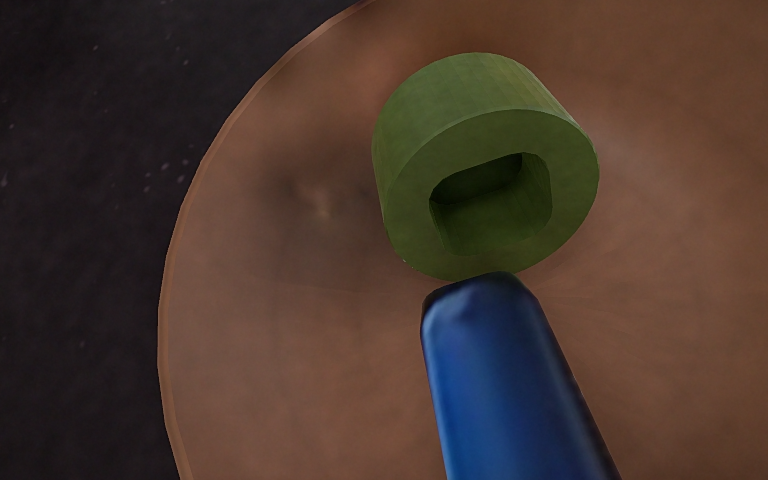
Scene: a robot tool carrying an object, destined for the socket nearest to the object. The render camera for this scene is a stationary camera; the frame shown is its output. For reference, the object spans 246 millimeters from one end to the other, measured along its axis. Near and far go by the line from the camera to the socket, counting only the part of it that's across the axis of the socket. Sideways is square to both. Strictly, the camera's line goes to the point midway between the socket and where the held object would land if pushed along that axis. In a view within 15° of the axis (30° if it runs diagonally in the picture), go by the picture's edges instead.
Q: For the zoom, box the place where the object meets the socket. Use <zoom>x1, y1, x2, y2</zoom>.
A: <zoom>220, 70, 630, 480</zoom>
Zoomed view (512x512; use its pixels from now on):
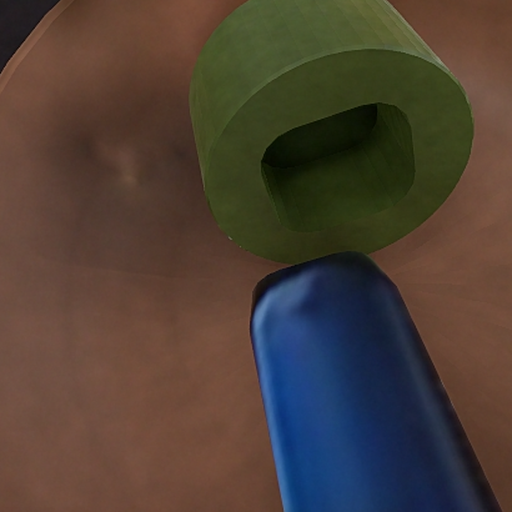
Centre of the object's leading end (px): (314, 285)
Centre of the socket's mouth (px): (339, 173)
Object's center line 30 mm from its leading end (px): (373, 467)
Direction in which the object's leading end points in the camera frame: [-0.14, -0.73, 0.67]
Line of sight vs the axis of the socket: 42°
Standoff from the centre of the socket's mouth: 21.1 mm
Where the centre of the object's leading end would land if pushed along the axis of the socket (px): (286, 203)
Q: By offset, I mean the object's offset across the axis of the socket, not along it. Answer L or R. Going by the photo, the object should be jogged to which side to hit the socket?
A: R
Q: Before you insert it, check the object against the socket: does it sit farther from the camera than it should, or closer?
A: Farther
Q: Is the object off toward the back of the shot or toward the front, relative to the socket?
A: Toward the back
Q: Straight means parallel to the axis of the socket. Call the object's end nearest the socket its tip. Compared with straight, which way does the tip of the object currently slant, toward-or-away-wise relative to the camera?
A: Toward the camera
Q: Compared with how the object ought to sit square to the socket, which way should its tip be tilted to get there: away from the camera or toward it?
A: Away from the camera
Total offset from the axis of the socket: 11.7 mm
